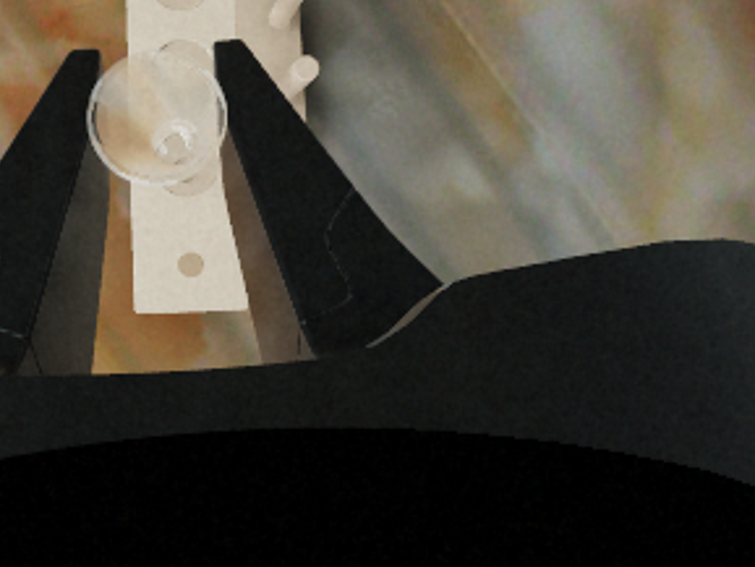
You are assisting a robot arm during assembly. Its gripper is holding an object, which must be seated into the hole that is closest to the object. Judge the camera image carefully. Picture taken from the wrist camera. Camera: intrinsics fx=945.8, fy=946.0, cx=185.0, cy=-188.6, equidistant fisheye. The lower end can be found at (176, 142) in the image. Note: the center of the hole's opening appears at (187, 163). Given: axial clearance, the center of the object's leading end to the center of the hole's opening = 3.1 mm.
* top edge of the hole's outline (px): (187, 131)
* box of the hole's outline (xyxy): [154, 131, 219, 195]
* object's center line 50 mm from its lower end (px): (173, 138)
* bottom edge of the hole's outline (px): (187, 196)
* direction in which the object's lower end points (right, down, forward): [0.00, 0.36, 0.93]
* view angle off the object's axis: 1.2°
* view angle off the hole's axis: 1.8°
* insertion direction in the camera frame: [-0.01, 0.39, 0.92]
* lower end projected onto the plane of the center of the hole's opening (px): (176, 142)
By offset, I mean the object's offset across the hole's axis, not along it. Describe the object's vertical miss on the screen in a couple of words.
Too far up
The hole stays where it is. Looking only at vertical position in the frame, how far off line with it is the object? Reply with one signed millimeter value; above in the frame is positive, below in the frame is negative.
+6.4 mm
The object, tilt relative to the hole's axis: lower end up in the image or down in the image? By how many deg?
up, 2.0°
